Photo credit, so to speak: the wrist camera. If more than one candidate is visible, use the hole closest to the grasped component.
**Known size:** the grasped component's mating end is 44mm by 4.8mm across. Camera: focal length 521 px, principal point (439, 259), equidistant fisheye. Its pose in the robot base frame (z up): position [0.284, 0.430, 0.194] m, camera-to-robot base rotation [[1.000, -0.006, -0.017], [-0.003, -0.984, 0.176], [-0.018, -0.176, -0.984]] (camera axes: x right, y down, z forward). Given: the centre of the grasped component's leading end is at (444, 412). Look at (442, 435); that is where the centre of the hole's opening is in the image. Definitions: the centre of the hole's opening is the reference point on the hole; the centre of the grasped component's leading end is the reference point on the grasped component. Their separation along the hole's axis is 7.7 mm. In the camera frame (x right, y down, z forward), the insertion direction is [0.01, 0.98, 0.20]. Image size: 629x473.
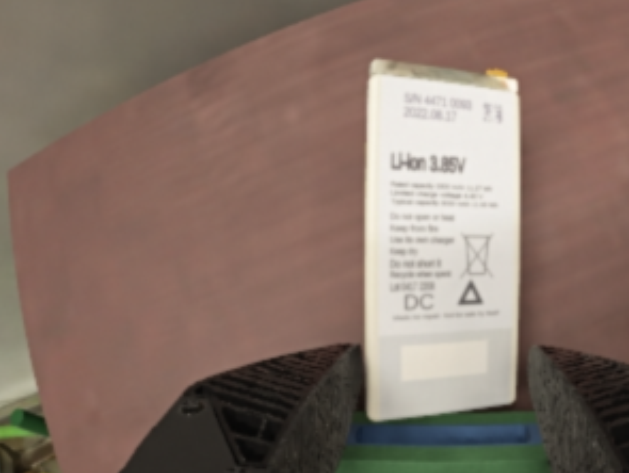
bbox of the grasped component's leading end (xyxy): [365, 400, 517, 423]
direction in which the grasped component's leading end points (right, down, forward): [-0.01, 1.00, 0.04]
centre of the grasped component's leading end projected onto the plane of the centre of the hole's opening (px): (444, 436)

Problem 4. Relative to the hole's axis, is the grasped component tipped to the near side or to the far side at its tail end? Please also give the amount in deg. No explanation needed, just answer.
9.2° to the far side

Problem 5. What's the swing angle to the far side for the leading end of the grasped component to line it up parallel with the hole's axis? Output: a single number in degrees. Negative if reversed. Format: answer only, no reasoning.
9.2

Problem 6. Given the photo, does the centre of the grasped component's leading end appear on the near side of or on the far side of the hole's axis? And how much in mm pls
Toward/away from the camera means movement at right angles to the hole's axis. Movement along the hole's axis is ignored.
0 mm

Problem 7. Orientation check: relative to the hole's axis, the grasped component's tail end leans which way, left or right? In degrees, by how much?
1.1° right

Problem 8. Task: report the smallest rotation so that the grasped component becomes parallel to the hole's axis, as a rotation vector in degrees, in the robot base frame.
[9, 0, 1]

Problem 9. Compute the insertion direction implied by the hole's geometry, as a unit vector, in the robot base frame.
[0.00, -0.93, -0.37]

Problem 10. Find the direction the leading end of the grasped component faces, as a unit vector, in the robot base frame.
[-0.02, -0.98, -0.21]

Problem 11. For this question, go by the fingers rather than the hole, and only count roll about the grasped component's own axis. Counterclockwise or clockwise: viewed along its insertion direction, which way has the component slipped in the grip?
It has slipped counterclockwise in the grip.

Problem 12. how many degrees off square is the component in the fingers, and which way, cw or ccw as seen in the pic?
23.4° ccw

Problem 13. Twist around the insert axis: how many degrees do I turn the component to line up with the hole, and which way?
23.7°, clockwise

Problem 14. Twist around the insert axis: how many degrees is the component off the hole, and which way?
23.7°, counterclockwise
